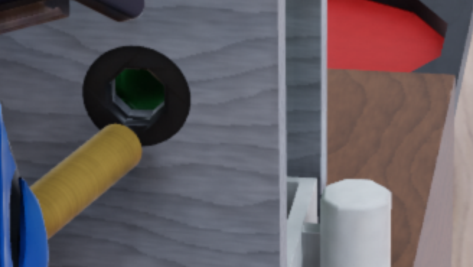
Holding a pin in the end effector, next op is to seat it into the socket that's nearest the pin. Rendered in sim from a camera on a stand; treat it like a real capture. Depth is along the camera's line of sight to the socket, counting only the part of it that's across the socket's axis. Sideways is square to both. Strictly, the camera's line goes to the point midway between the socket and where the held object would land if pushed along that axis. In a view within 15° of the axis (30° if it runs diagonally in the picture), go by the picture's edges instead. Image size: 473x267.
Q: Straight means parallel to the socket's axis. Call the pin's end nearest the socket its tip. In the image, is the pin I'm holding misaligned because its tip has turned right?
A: Yes
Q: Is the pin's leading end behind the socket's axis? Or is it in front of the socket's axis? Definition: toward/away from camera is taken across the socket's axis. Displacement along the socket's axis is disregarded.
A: Behind
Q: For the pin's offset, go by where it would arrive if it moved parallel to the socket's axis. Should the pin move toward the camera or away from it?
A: toward
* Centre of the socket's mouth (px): [137, 96]
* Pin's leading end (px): [121, 145]
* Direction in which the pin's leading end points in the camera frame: [0.38, -0.37, 0.84]
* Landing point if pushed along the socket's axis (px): [133, 121]
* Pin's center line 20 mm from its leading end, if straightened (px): [94, 199]
